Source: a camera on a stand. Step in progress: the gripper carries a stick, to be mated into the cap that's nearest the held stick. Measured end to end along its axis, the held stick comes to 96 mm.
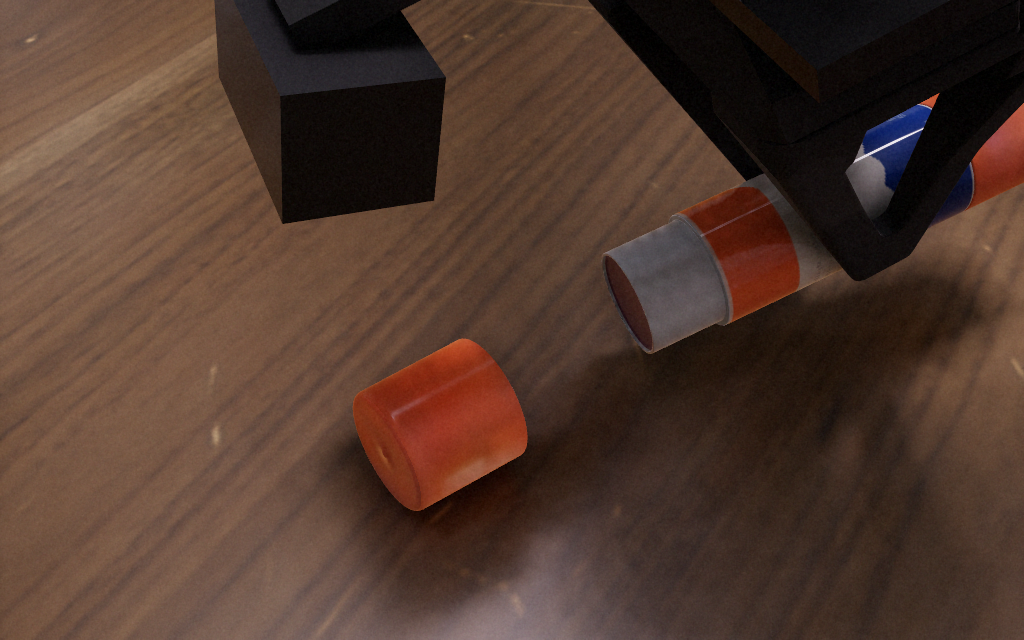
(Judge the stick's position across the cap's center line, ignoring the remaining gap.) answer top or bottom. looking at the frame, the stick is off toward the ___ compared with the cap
top

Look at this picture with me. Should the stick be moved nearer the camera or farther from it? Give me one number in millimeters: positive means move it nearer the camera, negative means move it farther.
-4.6 mm

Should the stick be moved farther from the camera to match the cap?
Yes

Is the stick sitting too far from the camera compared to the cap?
No

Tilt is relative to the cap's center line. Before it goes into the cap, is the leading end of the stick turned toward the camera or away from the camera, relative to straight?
away

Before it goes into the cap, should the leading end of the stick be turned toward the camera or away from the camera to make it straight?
toward

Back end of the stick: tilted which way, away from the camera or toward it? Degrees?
Toward the camera, 17.3°
